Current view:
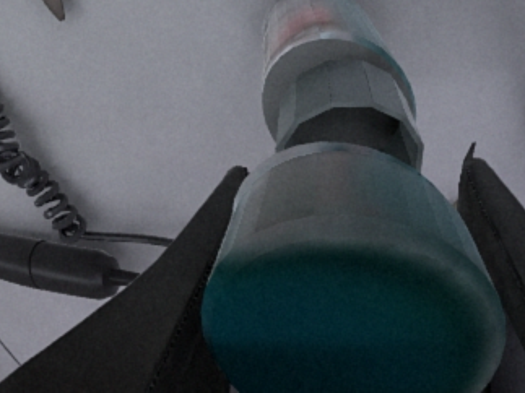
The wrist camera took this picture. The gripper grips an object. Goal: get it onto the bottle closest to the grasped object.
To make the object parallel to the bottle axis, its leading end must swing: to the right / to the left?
left
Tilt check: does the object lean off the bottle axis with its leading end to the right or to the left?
right
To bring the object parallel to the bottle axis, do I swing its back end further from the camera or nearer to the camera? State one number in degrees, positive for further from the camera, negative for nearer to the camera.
12
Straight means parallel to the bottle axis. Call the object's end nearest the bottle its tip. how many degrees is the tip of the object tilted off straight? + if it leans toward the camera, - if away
-12°
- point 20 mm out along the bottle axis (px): (359, 228)
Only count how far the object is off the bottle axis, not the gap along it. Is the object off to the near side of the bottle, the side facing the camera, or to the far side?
near
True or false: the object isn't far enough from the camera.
True
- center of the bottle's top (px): (350, 164)
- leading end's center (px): (348, 260)
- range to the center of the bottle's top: 10.5 cm
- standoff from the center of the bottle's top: 28 mm
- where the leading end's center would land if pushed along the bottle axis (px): (337, 162)
